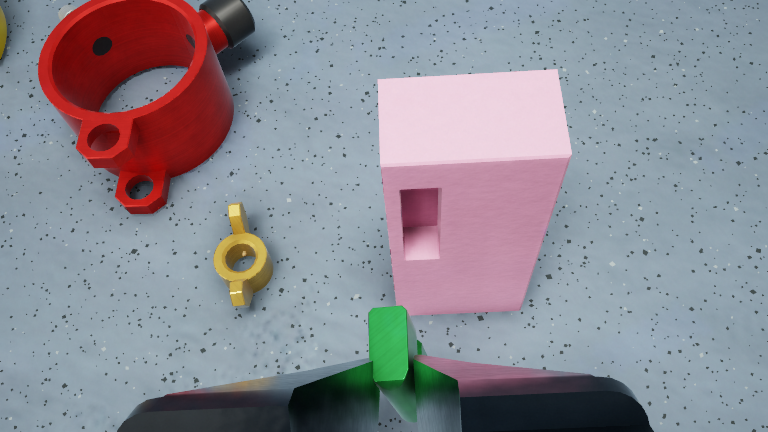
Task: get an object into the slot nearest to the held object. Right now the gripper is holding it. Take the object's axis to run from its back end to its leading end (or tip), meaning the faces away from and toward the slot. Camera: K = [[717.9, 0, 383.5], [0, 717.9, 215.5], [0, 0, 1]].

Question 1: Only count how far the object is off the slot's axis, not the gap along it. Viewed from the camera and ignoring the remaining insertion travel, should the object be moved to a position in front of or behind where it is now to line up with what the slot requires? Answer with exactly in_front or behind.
behind

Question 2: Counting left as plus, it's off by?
7.5 mm

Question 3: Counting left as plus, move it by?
-7.5 mm
